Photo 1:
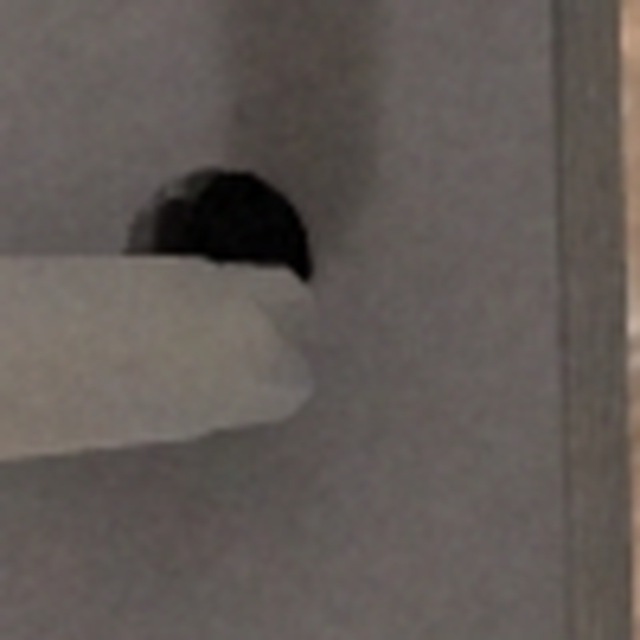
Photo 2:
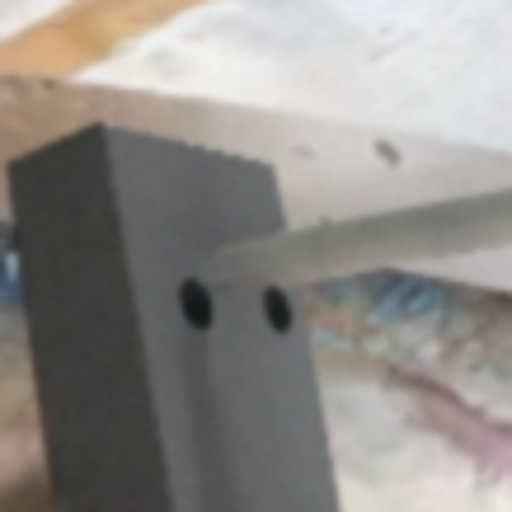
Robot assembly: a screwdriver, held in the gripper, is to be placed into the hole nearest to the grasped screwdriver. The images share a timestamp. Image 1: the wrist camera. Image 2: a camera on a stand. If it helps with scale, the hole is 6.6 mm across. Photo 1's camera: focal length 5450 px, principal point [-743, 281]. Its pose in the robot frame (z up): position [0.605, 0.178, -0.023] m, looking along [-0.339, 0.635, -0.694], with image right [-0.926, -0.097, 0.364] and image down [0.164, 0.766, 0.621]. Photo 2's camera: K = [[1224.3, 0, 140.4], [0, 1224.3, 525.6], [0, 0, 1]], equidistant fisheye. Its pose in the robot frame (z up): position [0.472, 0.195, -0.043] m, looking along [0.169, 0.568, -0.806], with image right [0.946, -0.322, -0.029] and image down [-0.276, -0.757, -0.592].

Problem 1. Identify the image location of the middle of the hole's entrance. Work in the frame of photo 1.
[217, 262]

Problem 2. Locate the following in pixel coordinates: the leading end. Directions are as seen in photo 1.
[274, 341]

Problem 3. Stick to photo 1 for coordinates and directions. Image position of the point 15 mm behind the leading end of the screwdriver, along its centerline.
[135, 349]

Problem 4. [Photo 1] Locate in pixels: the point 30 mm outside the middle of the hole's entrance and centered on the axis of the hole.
[13, 337]

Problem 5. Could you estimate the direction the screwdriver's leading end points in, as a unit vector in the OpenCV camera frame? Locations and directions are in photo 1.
[0.46, -0.01, 0.89]

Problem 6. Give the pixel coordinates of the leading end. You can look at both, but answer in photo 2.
[198, 276]

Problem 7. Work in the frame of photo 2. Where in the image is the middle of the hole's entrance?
[196, 304]

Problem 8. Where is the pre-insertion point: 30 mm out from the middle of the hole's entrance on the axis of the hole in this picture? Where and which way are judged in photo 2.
[421, 238]

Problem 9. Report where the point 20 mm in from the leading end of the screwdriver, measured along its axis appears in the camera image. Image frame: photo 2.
[357, 245]

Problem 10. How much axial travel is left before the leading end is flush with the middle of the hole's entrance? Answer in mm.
2.6 mm

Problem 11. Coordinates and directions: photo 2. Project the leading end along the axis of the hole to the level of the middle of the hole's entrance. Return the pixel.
[181, 282]

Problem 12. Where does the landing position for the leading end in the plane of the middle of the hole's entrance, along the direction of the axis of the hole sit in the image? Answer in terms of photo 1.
[289, 334]

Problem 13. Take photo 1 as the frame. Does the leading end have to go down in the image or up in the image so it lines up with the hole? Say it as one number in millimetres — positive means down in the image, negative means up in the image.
-2.4

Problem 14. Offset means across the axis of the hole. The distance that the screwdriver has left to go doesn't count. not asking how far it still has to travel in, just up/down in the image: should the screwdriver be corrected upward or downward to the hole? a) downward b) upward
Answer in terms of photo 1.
b

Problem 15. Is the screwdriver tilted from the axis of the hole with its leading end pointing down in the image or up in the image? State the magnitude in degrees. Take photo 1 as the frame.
4° down

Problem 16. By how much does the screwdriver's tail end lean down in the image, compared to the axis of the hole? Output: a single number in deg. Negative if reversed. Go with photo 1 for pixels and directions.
-4

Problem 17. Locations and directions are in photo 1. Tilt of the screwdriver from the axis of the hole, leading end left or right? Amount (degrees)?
6° right

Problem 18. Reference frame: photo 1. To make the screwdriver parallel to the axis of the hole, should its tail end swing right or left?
right

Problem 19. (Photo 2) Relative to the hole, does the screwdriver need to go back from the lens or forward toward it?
Back from the lens, 1.8 mm.

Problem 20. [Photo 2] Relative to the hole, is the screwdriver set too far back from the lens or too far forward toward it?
Too far forward toward the lens, 1.8 mm.

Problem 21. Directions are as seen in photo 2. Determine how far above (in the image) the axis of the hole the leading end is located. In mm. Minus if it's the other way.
3.0
